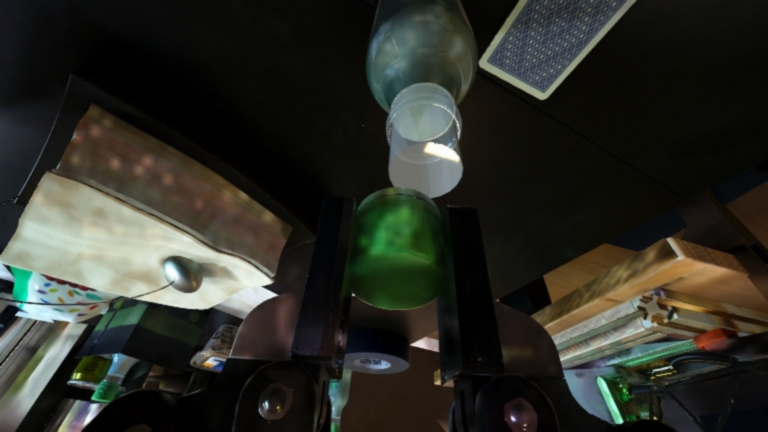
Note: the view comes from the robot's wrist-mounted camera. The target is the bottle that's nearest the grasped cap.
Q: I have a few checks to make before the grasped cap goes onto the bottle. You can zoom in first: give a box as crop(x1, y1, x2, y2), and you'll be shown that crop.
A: crop(250, 100, 500, 350)
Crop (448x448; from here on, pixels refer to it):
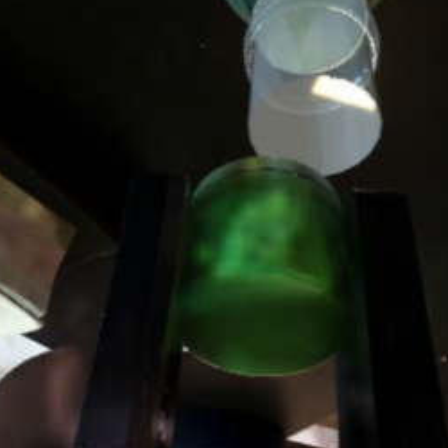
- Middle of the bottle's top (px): x=314, y=131
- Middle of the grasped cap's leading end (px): x=265, y=216
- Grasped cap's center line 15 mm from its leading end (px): x=263, y=286
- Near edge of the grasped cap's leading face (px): x=262, y=154
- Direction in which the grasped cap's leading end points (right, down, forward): [0.05, -0.66, 0.75]
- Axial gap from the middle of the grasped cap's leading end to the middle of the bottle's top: 8.2 mm
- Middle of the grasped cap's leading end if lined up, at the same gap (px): x=316, y=167
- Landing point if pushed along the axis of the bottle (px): x=266, y=181
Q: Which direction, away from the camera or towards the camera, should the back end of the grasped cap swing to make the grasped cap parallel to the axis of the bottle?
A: Away
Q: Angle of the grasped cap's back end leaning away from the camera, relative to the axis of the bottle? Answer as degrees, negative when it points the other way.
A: -8
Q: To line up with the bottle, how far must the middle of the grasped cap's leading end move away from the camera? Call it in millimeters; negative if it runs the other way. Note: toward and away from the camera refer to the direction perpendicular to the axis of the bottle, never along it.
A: -11.2
